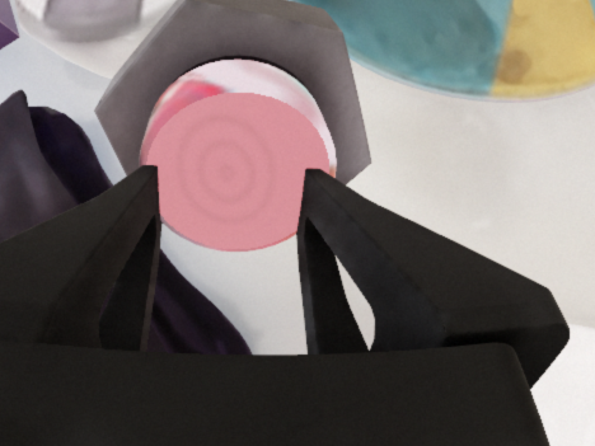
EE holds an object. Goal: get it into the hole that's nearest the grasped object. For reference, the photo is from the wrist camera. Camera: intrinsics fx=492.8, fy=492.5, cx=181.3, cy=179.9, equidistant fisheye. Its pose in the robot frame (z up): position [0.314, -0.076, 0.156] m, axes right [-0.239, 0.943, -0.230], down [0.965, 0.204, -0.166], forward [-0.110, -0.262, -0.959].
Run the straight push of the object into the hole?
No. Move the object 2.4 mm away from the camera. Then guide it straight in.

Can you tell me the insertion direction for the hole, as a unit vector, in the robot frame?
[-0.63, -0.25, -0.73]
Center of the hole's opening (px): (237, 137)
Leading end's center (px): (236, 141)
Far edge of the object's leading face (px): (237, 213)
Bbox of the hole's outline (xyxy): [152, 55, 322, 206]
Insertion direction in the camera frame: [0.08, -0.54, 0.84]
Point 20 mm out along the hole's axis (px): (238, 175)
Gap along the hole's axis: 7.3 mm
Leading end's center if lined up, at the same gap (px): (237, 149)
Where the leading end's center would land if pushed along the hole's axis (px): (235, 129)
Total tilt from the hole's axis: 0.9°
